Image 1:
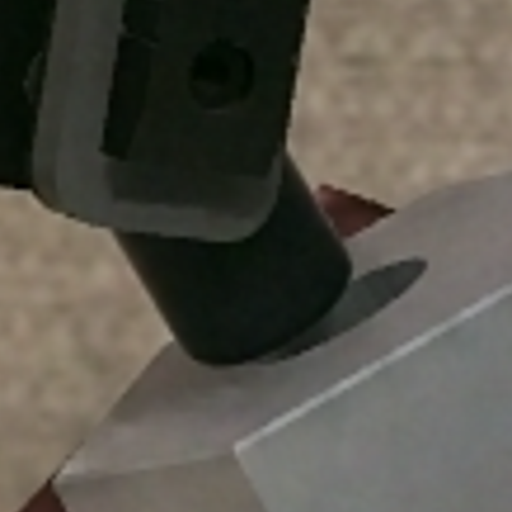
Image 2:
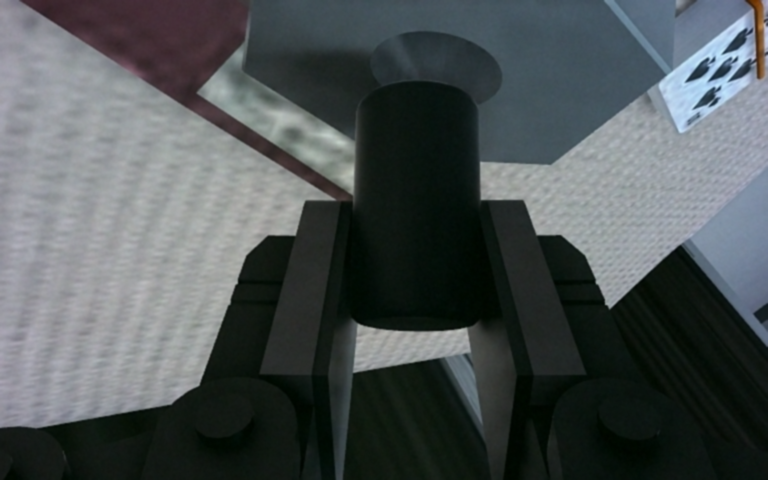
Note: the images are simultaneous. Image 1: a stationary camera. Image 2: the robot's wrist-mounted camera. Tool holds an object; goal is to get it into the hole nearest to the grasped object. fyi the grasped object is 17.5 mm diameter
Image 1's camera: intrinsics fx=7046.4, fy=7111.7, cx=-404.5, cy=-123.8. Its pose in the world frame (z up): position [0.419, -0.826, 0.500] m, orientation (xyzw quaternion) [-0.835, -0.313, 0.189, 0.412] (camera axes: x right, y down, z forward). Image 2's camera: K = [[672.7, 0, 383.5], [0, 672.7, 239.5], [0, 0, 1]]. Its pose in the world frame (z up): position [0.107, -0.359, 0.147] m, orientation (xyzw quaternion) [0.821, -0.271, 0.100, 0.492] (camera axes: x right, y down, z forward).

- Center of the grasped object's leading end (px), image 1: (274, 316)
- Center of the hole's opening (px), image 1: (338, 311)
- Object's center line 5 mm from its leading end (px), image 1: (247, 272)
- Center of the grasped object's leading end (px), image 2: (417, 105)
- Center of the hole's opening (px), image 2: (435, 73)
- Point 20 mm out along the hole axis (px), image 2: (411, 205)
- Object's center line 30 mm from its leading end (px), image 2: (415, 312)
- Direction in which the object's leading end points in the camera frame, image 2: [0.02, -0.97, 0.26]
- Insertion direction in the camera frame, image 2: [0.18, -0.93, 0.32]
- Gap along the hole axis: 2.4 mm
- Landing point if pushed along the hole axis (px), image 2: (420, 90)
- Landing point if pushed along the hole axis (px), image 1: (287, 339)
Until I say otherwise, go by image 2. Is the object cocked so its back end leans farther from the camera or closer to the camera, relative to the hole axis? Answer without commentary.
Farther
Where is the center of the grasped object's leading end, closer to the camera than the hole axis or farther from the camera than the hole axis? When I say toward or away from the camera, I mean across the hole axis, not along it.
Farther
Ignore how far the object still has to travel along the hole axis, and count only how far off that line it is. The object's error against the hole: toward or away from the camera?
Away
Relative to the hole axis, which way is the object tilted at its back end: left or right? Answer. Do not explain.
Right
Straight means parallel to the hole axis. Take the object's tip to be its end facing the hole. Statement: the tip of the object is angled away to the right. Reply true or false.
false
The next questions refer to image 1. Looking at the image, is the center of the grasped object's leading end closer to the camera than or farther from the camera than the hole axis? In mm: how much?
Farther, 0.3 mm
